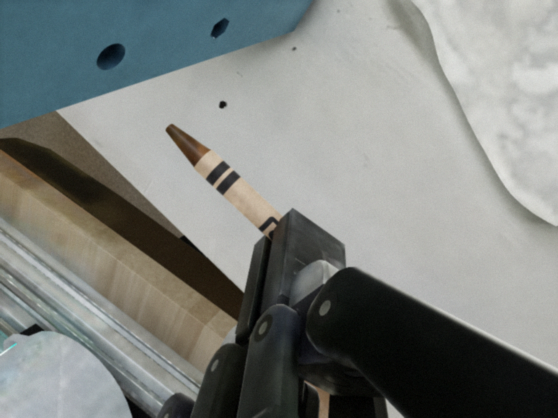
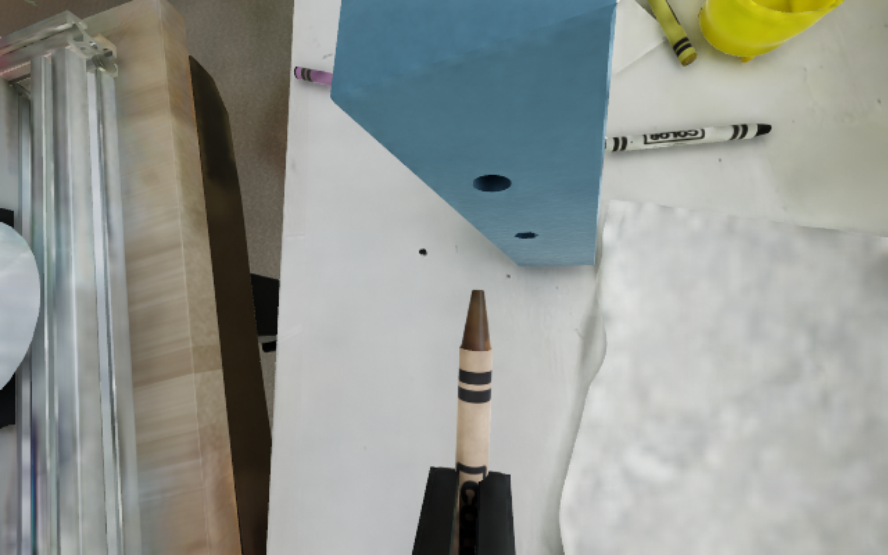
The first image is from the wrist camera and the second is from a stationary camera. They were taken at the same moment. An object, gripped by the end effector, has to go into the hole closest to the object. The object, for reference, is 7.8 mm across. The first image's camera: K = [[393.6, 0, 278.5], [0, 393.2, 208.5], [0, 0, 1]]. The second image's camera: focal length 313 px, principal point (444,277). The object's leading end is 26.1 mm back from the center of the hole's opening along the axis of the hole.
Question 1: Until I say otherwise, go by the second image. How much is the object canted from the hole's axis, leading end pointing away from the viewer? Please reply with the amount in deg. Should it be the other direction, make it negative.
-7

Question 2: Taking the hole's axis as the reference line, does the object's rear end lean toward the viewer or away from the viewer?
away

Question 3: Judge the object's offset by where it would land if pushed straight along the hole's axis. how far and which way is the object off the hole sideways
2.2 mm left

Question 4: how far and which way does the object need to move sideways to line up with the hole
2.2 mm right
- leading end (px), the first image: (168,126)
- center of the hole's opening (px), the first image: (111,57)
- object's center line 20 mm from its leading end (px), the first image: (219,174)
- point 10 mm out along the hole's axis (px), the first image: (134,81)
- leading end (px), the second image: (478,289)
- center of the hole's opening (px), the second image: (491,183)
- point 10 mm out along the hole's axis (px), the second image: (490,223)
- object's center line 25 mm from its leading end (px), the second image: (474,395)
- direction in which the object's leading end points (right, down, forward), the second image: [0.04, -1.00, 0.01]
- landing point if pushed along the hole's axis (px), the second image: (482,184)
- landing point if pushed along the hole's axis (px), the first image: (109,63)

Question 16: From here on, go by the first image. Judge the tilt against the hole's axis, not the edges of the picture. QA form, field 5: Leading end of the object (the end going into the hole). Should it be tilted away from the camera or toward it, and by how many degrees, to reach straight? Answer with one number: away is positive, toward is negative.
6°
